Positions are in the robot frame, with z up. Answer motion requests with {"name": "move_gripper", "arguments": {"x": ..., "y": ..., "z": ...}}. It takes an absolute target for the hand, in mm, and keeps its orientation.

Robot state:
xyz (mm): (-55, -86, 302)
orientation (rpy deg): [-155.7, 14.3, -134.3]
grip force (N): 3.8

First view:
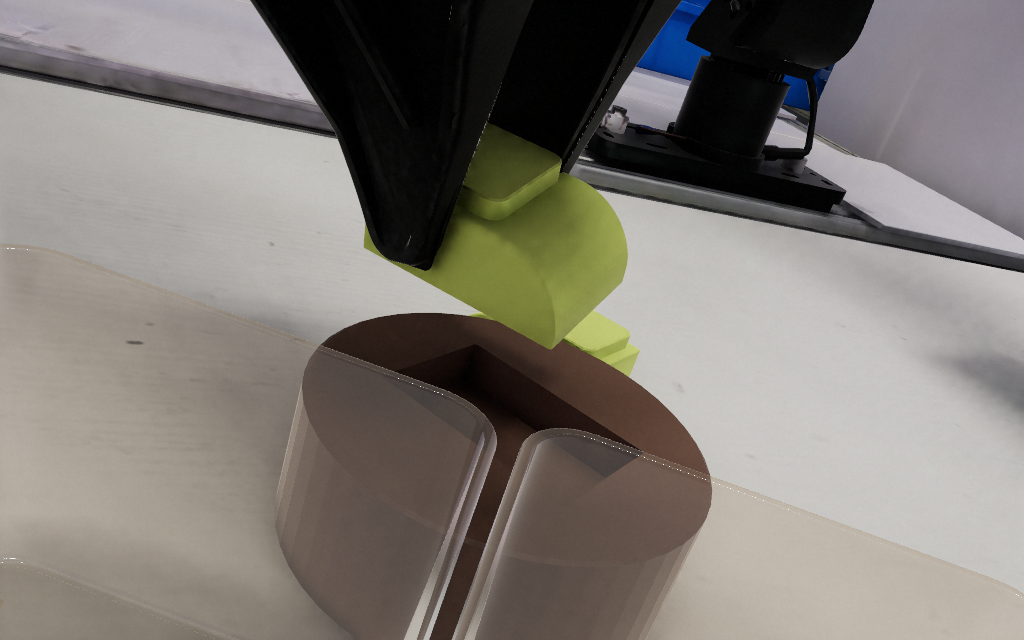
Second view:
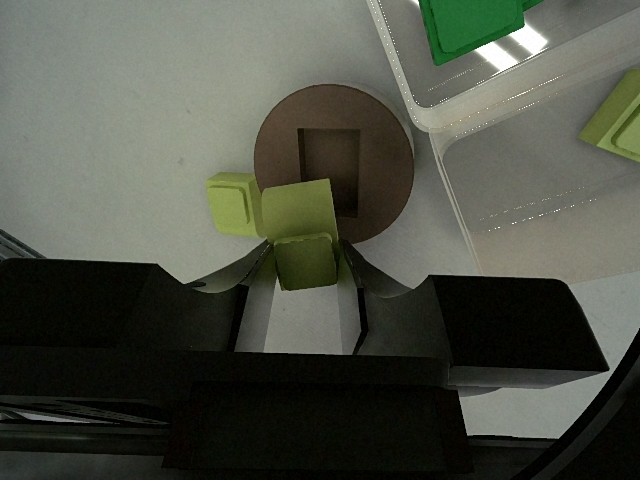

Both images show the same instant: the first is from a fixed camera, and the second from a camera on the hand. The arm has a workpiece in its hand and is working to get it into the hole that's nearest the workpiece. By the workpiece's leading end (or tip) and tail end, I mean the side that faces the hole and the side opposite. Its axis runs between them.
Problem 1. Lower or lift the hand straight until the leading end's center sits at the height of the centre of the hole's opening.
{"name": "move_gripper", "arguments": {"x": -55, "y": -86, "z": 277}}
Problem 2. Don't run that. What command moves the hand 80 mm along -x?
{"name": "move_gripper", "arguments": {"x": -135, "y": -86, "z": 302}}
